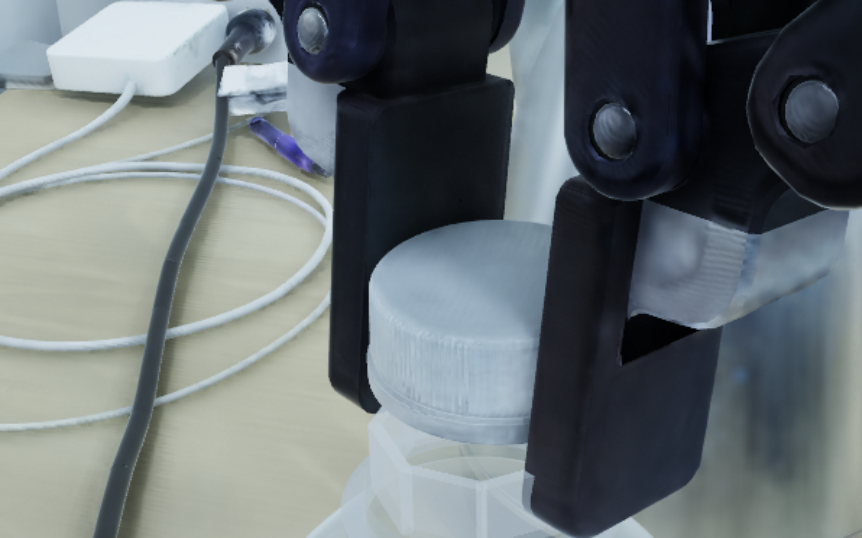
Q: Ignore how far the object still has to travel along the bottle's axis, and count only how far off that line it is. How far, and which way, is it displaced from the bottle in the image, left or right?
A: 2 mm right
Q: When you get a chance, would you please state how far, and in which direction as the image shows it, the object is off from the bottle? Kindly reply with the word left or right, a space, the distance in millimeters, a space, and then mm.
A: right 2 mm
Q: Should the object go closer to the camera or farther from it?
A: Closer
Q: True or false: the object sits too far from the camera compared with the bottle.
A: True
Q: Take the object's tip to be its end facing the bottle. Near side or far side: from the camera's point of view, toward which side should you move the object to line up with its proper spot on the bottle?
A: Near side
